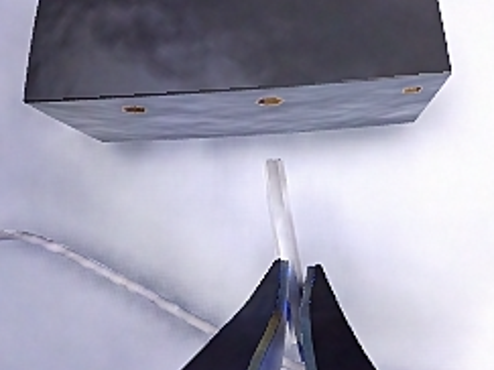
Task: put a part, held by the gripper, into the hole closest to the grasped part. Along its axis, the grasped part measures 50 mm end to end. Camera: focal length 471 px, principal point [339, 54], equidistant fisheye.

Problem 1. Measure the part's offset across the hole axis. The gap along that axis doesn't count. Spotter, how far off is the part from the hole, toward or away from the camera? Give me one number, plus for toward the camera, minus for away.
-6.3 mm

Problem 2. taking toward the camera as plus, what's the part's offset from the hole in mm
-6.3 mm

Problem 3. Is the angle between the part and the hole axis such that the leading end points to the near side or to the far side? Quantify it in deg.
10° to the far side

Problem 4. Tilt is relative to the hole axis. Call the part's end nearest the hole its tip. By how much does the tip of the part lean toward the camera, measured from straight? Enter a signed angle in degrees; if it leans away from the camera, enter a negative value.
-10°

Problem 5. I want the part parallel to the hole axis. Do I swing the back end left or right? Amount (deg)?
5° left

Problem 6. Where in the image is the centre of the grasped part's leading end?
[272, 162]

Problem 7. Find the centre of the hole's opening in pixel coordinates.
[269, 101]

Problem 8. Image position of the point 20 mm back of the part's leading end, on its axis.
[284, 239]

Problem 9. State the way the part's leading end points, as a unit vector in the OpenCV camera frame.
[-0.19, -0.85, 0.50]

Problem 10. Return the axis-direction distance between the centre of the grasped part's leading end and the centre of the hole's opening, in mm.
14.1

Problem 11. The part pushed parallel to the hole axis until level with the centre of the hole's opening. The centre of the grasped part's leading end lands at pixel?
[269, 108]
